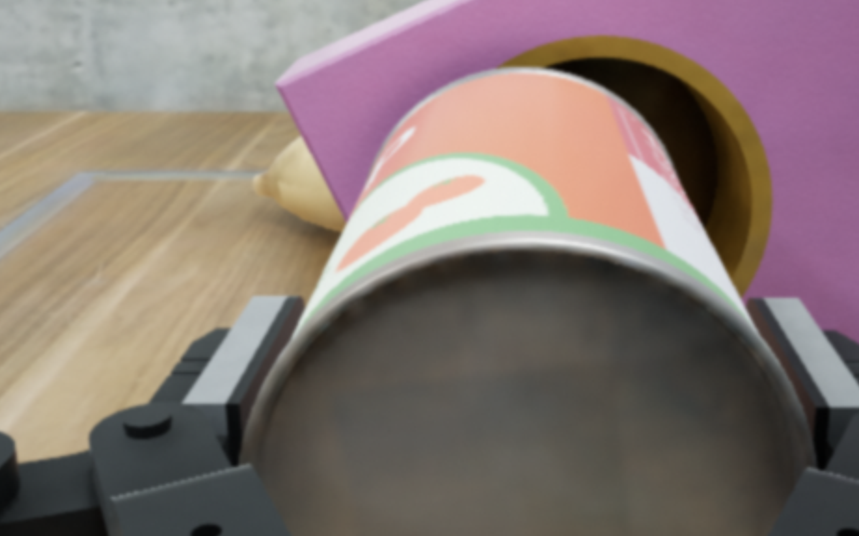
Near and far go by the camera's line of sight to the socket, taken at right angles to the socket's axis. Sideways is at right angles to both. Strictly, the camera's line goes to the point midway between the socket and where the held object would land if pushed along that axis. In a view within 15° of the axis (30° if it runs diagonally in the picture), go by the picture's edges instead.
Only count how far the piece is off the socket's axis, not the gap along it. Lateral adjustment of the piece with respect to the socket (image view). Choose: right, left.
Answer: Right
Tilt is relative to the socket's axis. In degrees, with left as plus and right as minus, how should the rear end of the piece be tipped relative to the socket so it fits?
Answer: -4°
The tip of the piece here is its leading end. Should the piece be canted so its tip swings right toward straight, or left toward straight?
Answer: Left
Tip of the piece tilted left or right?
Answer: Right
